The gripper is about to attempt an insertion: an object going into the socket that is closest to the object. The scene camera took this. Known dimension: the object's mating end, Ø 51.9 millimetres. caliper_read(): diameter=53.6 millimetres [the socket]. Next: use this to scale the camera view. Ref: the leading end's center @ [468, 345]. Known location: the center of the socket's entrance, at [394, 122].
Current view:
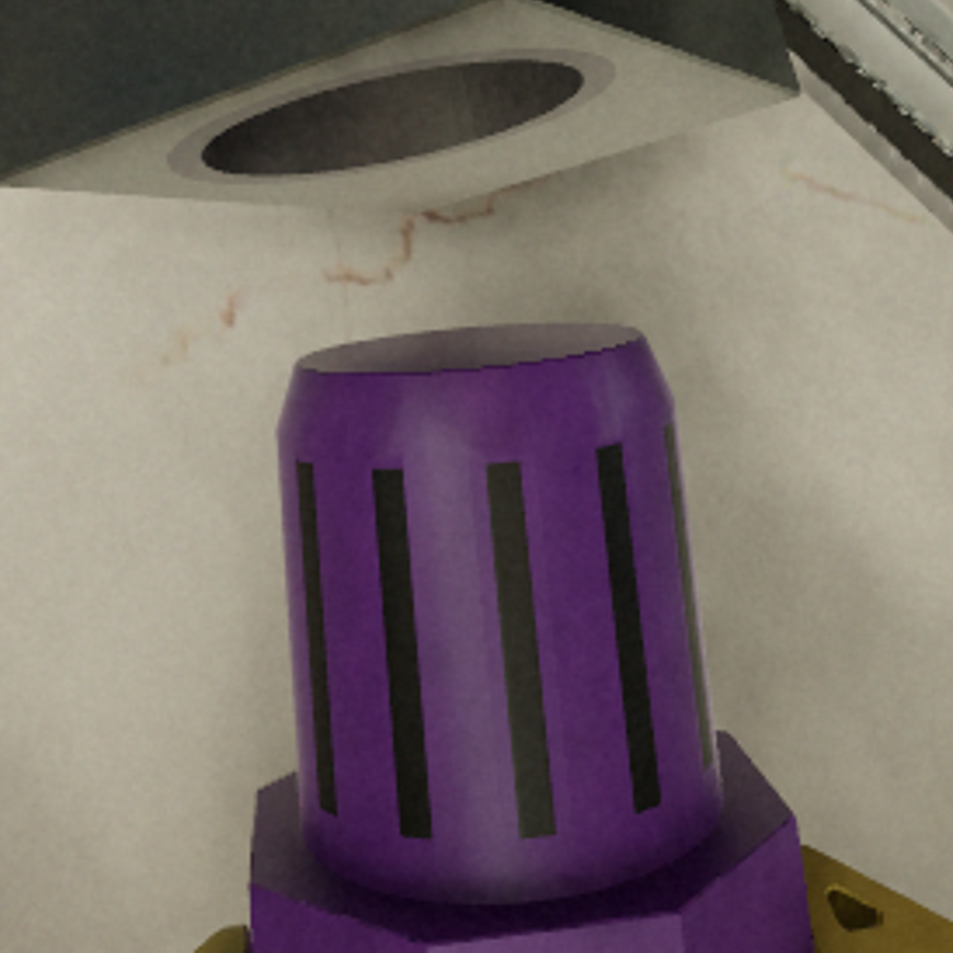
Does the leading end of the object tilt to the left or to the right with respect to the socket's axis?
Right
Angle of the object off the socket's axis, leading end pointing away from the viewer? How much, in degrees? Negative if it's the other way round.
-10
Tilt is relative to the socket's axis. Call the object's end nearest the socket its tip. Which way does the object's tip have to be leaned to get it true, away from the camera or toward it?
Away
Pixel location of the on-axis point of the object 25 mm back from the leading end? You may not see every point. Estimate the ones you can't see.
[487, 549]
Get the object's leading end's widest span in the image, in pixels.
357
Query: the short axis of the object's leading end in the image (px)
43
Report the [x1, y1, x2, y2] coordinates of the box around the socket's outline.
[201, 60, 583, 175]
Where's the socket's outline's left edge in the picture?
[203, 163]
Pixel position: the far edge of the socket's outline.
[403, 159]
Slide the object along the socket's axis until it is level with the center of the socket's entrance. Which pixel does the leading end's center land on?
[421, 121]
